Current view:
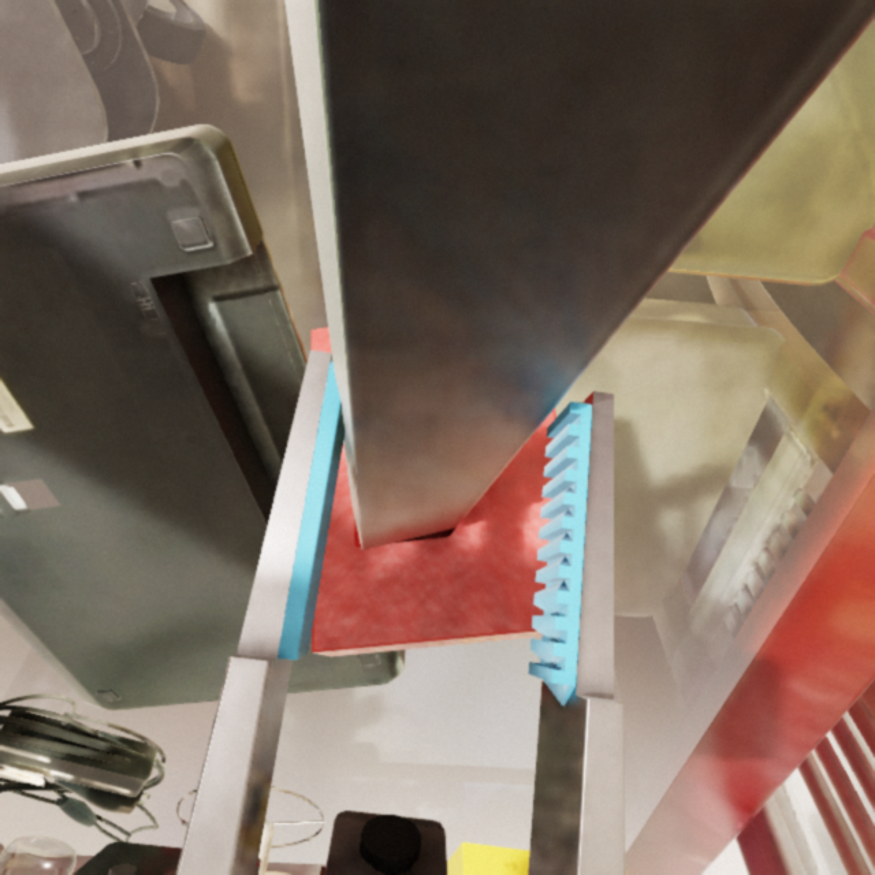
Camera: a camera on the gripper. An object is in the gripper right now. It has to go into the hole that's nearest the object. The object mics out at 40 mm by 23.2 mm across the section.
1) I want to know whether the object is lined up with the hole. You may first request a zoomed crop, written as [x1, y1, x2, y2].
[90, 140, 610, 660]
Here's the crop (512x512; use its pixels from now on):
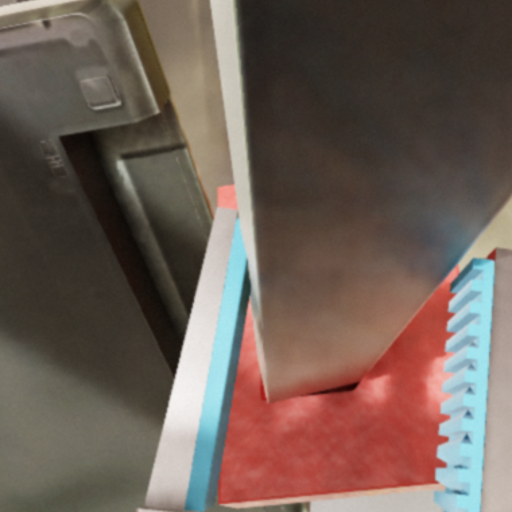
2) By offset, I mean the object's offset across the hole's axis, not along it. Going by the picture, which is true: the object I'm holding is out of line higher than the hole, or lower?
lower
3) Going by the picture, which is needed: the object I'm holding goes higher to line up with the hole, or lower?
higher
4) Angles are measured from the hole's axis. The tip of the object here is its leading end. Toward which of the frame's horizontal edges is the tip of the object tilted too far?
Toward the top edge
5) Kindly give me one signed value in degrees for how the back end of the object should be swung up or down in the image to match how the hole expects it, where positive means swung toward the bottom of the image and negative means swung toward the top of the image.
-5°
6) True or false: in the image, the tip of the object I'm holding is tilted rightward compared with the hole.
False
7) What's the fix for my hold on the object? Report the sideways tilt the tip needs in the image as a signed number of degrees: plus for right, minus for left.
14°
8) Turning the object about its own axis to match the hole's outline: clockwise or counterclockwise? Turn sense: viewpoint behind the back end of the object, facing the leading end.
clockwise
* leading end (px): [316, 359]
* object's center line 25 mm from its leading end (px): [320, 344]
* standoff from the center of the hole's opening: 9 mm
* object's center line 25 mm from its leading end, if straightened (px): [302, 337]
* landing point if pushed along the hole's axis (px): [320, 366]
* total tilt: 15°
